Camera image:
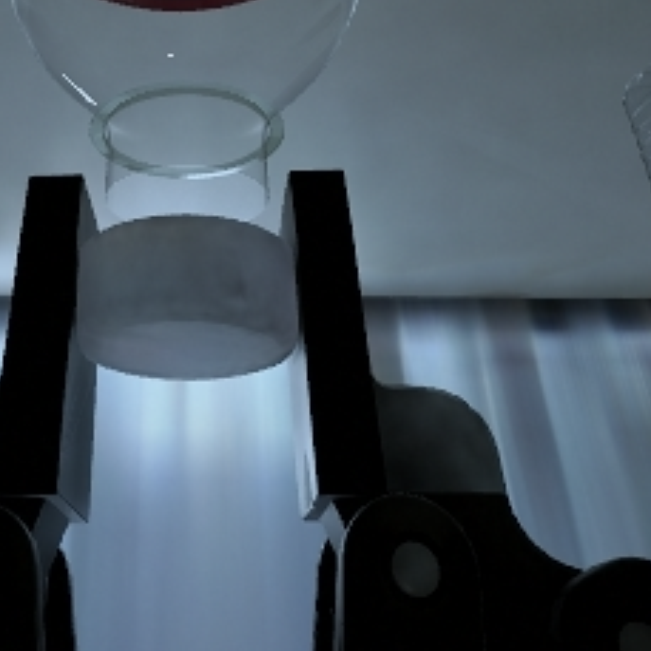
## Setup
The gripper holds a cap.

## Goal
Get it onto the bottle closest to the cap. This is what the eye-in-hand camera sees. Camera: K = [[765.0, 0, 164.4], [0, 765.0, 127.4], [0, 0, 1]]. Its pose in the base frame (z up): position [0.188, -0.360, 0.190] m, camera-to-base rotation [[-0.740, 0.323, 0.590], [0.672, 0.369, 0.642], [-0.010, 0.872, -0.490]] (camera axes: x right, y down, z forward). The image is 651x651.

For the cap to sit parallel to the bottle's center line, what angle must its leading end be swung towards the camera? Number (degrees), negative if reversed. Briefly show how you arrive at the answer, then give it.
Leading end at (185, 262)
10 mm back along its center line: (185, 339)
If it were straight, that would be at (185, 340)
The difference has a component of 1.5 px towards the camera
At about 2.03 px/mm, that's 1.5 / 2.03 = 0.7 mm
Its back end leans asin(0.7 / 10) = 4° that way, so its leading end points away from the camera
So: 4

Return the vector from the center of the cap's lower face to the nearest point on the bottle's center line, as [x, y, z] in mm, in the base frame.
[1.2, 1.6, 0.0]

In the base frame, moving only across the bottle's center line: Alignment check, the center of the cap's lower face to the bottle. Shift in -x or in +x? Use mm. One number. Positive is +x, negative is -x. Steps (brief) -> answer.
Move right ≈ 0.1 mm, along [-0.76, 0.65, 0.00]
Move away from the camera ≈ 2.0 mm, along [0.65, 0.76, 0.00]
x: 0.1 × -0.76 + 2.0 × 0.65 = 1.2 mm
So: 1.2

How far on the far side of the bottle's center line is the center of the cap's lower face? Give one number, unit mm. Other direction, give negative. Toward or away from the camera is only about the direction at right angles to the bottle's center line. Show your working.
Leading end at (185, 262), bottle at (186, 201)
Gap along the axis ≈ 9.4 mm
Pushed straight on, it lands at (185, 196)
Its miss has a component of 5.9 px towards the camera
Scale that way ≈ 3.0 px/mm
Offset = 5.9 / 3.0 = 2.0 mm
So: -2.0

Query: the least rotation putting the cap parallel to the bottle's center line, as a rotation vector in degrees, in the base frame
[-3, 3, 0]

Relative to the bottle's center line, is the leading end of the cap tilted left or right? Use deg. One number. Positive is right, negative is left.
0

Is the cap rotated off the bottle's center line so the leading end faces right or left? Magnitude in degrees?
0°
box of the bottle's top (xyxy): [105, 165, 269, 232]
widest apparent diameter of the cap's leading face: 221 px
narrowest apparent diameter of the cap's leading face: 90 px
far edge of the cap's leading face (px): (185, 302)
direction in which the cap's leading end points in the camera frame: [0.02, -0.83, 0.55]
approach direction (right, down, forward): [0.01, -0.87, 0.49]
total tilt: 4°
